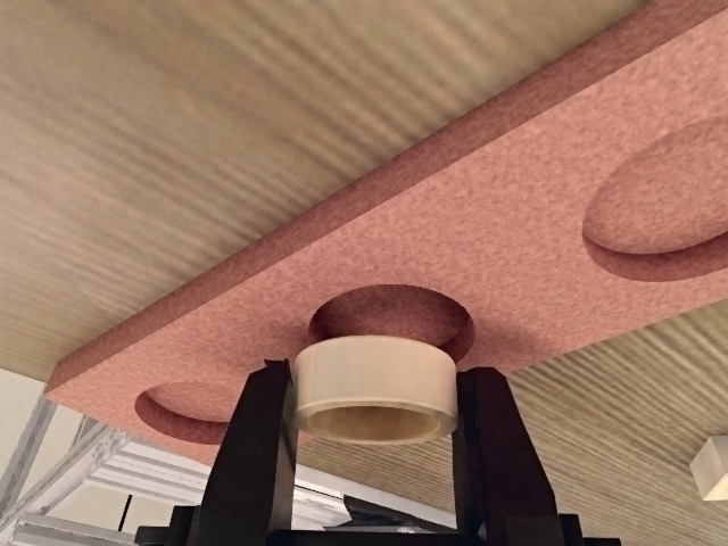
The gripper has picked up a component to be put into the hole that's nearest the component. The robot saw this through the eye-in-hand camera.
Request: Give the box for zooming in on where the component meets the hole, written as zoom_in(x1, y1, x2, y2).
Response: zoom_in(160, 140, 530, 510)
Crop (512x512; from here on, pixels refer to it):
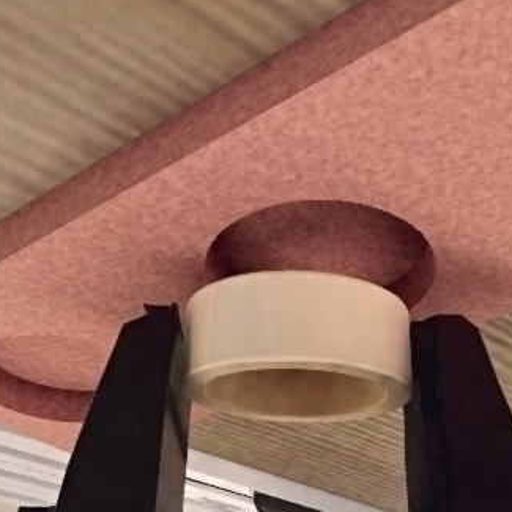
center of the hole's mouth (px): (319, 274)
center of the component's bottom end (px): (297, 313)
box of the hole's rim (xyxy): [203, 200, 436, 334]
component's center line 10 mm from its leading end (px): (296, 367)
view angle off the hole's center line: 55°
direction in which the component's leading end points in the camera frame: [0.03, -0.86, 0.50]
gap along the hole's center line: 9.4 mm
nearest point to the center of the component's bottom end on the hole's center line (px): (320, 316)
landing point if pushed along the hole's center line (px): (297, 271)

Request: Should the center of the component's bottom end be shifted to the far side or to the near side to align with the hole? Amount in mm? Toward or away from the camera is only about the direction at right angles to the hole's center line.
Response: 1.2 mm to the far side

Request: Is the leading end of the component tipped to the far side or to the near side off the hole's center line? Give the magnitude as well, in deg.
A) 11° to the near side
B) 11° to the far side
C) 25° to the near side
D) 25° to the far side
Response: A

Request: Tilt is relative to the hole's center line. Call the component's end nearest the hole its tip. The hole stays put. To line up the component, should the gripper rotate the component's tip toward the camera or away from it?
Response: Rotate the tip 11° away from the camera.

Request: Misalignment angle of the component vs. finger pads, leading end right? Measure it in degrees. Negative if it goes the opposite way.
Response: 0

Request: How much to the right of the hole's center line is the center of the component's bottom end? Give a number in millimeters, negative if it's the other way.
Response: -4.3

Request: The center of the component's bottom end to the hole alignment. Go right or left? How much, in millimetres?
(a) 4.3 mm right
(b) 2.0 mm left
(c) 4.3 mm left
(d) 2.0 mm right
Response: a

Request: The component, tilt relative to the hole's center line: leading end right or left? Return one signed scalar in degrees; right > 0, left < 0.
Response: 1
